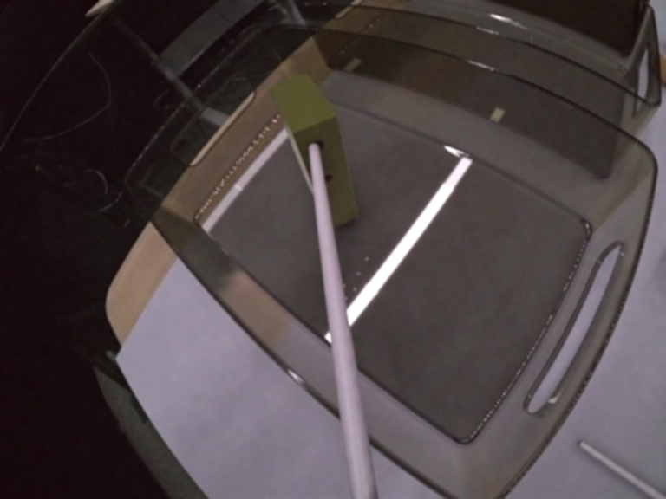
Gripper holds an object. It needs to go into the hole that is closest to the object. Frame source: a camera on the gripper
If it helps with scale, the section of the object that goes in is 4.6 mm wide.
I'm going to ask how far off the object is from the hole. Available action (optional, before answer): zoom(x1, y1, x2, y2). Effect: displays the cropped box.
zoom(270, 100, 370, 200)
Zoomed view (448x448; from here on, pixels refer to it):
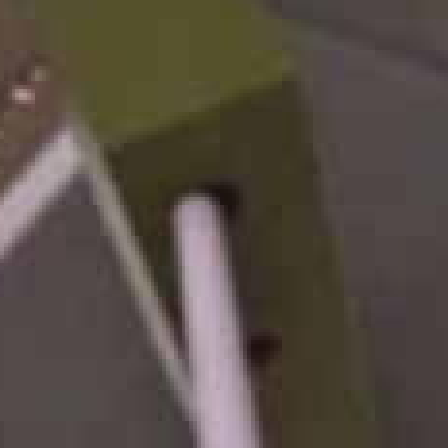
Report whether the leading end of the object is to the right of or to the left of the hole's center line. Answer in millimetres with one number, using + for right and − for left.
-1.2
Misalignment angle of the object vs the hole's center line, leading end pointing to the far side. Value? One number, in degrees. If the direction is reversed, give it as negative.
10
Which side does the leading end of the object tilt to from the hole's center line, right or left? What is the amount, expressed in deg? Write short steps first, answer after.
Leading end at (196, 208)
30 mm back along its center line: (228, 437)
If it were straight, that would be at (322, 440)
The difference has a component of 80.1 px left
At about 12.42 px/mm, that's 80.1 / 12.42 = 6.4 mm
Its back end leans asin(6.4 / 30) = 12° that way, so its leading end points right
=> 12 degrees right
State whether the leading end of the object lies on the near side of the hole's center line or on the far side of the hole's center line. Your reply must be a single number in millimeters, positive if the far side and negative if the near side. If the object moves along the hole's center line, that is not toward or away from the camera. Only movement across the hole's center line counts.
-2.7
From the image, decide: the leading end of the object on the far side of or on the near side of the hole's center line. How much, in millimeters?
2.7 mm to the near side
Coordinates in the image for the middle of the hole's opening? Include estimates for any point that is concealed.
(212, 209)
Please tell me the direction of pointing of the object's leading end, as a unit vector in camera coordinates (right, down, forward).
[-0.13, -0.83, 0.55]
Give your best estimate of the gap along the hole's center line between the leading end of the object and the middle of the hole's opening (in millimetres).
1.5
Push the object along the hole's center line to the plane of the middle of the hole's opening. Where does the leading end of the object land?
(190, 198)
